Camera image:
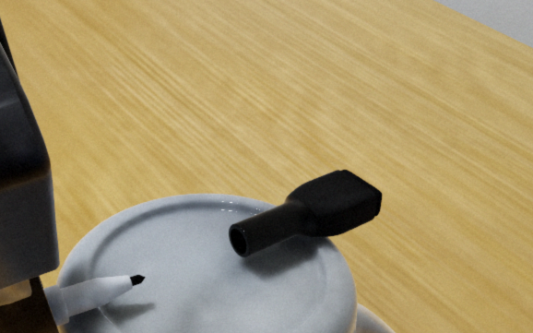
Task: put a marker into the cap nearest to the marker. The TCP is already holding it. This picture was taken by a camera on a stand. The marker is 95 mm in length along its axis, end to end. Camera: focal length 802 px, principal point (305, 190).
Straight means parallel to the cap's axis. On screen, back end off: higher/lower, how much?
Higher, 5°
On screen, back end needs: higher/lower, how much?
Lower, 5°
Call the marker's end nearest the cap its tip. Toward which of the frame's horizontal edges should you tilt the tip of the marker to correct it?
Toward the top edge
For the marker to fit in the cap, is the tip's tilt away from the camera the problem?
No
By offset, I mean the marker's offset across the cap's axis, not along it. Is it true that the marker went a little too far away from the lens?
Yes
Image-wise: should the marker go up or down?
Down
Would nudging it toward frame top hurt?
Yes
